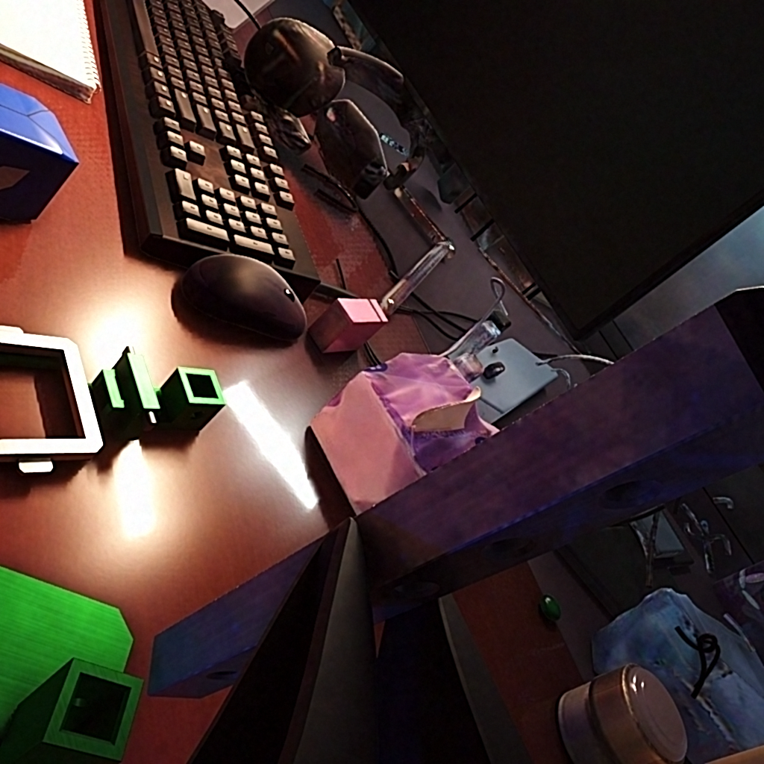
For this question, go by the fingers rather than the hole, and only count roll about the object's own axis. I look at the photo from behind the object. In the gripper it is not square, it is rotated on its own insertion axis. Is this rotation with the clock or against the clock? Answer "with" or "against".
against
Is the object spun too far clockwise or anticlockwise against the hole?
anticlockwise
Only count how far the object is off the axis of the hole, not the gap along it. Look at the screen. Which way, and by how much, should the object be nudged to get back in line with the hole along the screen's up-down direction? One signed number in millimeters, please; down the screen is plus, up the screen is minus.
-5 mm
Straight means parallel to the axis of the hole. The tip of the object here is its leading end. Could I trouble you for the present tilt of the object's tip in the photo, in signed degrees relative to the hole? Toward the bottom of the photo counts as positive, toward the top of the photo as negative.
-7°
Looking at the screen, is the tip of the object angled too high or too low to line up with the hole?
Too high
